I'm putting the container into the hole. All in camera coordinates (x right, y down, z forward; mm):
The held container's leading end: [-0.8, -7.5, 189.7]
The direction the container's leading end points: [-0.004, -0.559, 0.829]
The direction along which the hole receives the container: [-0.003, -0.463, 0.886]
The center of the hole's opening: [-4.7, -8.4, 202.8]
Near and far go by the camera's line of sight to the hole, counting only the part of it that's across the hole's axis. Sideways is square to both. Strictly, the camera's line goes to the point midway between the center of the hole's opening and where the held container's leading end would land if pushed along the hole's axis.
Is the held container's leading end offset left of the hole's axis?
no
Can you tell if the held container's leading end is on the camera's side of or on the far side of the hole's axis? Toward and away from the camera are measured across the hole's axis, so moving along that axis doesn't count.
camera's side
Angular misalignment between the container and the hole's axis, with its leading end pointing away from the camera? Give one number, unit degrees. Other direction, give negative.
-6
